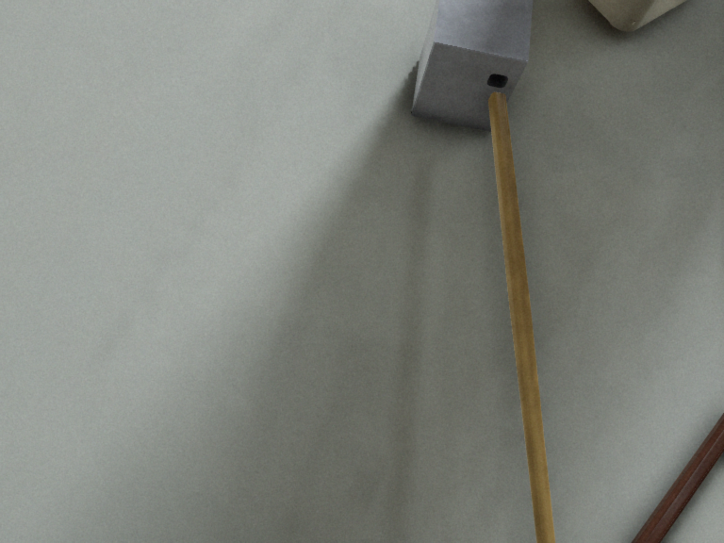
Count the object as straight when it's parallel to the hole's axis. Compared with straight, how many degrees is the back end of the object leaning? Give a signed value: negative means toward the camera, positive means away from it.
-4°
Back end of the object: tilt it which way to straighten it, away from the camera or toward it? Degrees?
Away from the camera, 4°
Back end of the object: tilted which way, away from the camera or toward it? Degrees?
Toward the camera, 4°
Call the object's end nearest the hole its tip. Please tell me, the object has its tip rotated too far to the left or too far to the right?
Too far to the left.
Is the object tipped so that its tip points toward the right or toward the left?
Its tip points toward the left.
